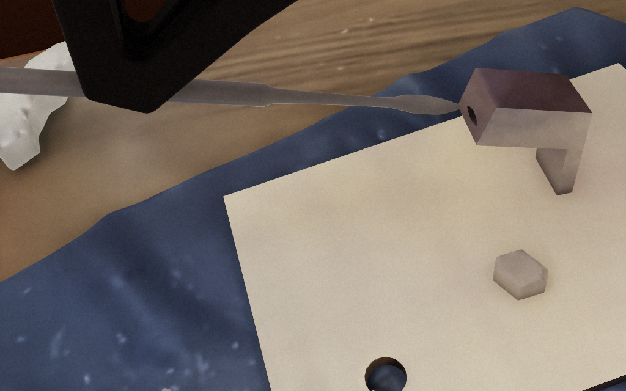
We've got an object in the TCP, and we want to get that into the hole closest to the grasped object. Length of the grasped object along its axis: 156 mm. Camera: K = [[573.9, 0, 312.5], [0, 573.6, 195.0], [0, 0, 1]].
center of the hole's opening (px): [472, 115]
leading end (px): [462, 106]
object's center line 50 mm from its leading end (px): [265, 96]
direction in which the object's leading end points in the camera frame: [0.97, 0.01, 0.24]
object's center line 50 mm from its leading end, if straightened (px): [265, 95]
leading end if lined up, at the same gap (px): [445, 113]
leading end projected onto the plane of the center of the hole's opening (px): [490, 108]
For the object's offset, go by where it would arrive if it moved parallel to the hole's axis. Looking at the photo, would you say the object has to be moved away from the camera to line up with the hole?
Yes
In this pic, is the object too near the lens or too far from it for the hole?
Too near
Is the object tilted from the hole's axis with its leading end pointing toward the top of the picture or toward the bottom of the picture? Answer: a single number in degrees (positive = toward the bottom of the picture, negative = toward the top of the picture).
0
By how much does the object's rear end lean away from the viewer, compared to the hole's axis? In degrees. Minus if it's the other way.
-1
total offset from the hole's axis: 9.4 mm
